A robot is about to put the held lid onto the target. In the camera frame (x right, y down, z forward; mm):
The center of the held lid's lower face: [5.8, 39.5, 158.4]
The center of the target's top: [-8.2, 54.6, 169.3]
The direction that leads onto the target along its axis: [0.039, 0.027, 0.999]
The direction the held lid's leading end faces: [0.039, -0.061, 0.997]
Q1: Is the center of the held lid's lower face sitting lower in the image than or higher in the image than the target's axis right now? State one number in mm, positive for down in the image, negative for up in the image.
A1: -14.8
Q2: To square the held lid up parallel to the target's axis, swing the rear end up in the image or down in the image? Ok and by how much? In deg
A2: Up, 5 degrees
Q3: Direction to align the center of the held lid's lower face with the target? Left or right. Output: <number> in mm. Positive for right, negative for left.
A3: -14.5
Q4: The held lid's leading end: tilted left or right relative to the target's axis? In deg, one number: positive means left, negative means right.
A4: 0
